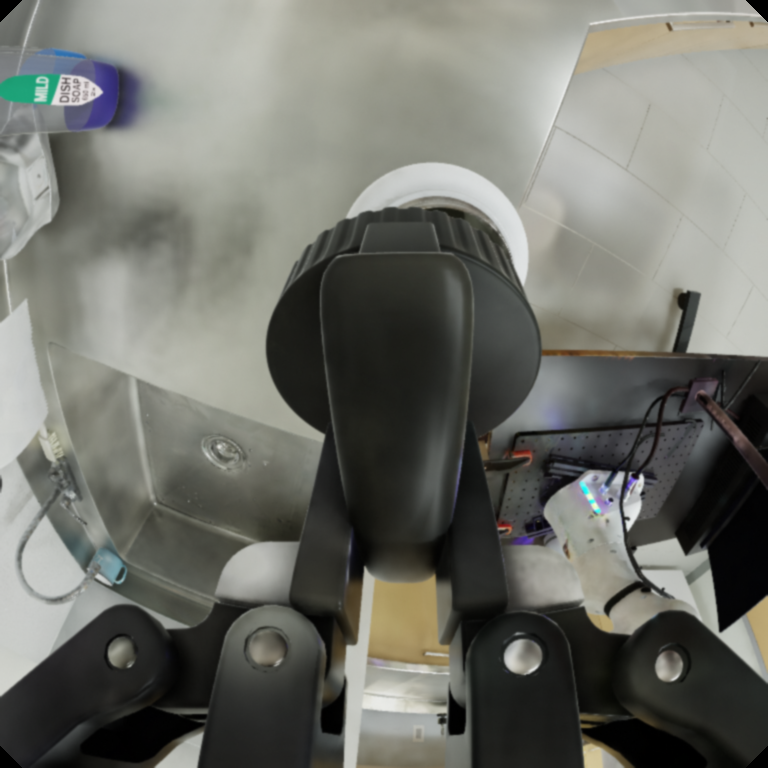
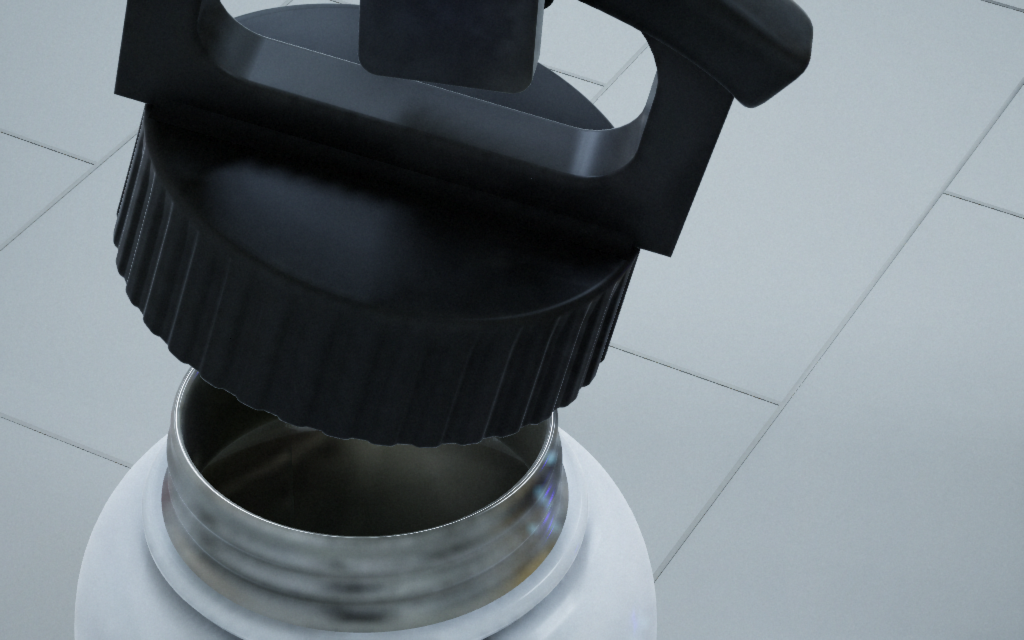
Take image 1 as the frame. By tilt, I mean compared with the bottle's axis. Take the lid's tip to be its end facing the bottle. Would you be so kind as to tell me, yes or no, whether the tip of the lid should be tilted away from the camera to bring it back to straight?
Yes
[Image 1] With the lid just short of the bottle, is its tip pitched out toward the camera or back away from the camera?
Out toward the camera
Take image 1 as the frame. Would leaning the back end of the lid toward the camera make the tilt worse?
No
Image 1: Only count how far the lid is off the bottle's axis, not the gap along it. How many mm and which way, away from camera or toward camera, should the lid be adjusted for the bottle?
1 mm toward the camera.
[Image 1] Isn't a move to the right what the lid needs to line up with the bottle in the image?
Yes
